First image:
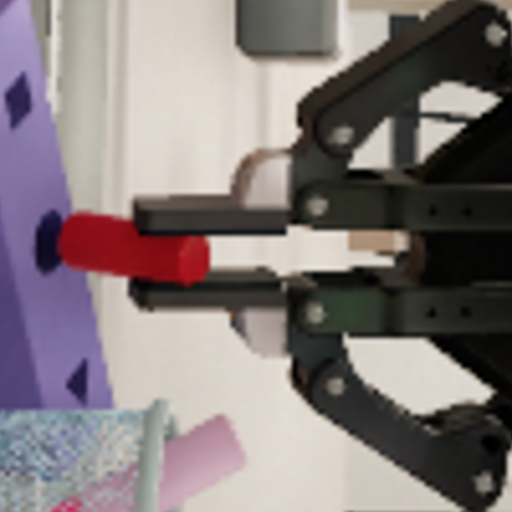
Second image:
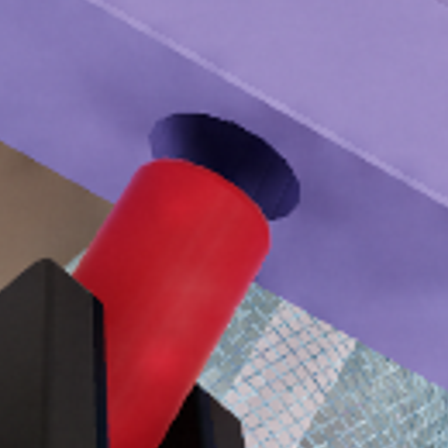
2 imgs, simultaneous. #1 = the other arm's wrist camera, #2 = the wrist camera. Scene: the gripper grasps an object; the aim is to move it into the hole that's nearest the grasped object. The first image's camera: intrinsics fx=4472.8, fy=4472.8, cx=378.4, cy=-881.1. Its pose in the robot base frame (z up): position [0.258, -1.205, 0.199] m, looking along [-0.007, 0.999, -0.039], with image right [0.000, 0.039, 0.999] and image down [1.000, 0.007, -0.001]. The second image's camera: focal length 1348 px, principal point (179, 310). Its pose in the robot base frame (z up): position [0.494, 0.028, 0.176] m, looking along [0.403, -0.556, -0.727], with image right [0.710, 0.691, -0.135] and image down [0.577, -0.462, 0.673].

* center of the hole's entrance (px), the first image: (49, 242)
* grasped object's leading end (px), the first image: (72, 239)
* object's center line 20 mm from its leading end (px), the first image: (134, 248)
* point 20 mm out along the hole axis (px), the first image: (116, 251)
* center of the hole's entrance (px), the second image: (223, 169)
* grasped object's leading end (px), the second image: (208, 201)
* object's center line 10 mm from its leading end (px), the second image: (159, 283)
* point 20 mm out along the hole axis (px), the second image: (140, 330)
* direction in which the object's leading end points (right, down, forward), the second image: [0.47, -0.81, 0.35]
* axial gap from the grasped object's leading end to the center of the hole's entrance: 5.6 mm
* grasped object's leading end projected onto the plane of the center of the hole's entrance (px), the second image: (230, 157)
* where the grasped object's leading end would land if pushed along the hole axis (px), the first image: (54, 237)
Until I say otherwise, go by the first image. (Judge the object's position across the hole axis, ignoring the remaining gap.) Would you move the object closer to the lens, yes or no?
Yes
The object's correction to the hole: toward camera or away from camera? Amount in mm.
Toward camera, 1.9 mm.
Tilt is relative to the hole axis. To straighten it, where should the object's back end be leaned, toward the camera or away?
It should be leaned away from the camera.
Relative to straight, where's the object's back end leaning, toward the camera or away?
It's leaning toward the camera.
